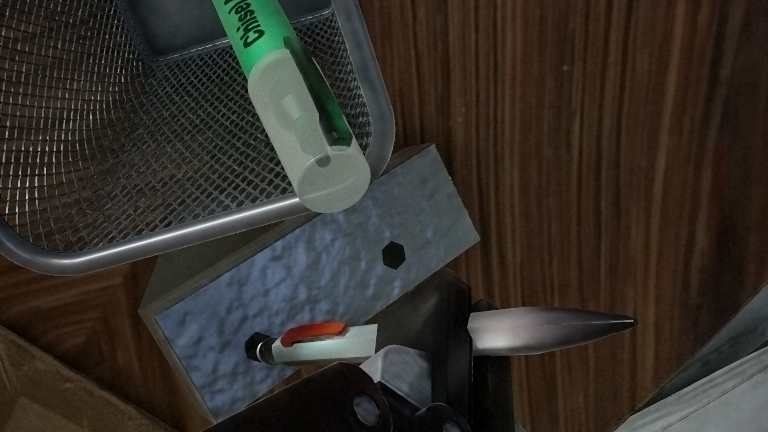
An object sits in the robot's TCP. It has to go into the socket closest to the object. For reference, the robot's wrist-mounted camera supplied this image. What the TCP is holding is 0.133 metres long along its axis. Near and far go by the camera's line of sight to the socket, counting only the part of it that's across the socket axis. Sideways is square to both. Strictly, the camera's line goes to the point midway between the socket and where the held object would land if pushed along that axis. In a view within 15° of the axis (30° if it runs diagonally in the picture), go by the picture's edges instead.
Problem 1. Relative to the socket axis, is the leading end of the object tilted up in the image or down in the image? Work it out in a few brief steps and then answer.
Leading end at [266, 352]
50 mm back along its center line: [357, 344]
If it were straight, that would be at [339, 378]
The difference has a component of 37.7 px up in the image
At about 4.26 px/mm, that's 37.7 / 4.26 = 8.8 mm
Its back end leans asin(8.8 / 50) = 10° that way, so its leading end points down in the image
Final answer: down
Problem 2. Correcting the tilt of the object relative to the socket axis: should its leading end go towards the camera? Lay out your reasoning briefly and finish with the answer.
Leading end at [266, 352]
50 mm back along its center line: [357, 344]
If it were straight, that would be at [339, 378]
The difference has a component of 8.3 px away from the camera
At about 3.74 px/mm, that's 8.3 / 3.74 = 2.2 mm
Its back end leans asin(2.2 / 50) = 3° that way, so its leading end points towards the camera
Final answer: no
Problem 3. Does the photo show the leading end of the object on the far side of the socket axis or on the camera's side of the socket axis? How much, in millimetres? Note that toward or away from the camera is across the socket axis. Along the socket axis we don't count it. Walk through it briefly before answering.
Leading end at [266, 352], socket at [258, 347]
Gap along the axis ≈ 10.9 mm
Pushed straight in, it lands at [253, 347]
Its miss has a component of 4.7 px towards the camera
Scale that way ≈ 3.12 px/mm
Offset = 4.7 / 3.12 = 1.5 mm
Final answer: 1.5 mm to the camera's side
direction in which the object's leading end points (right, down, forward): [-0.56, 0.17, 0.81]
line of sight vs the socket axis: 21°
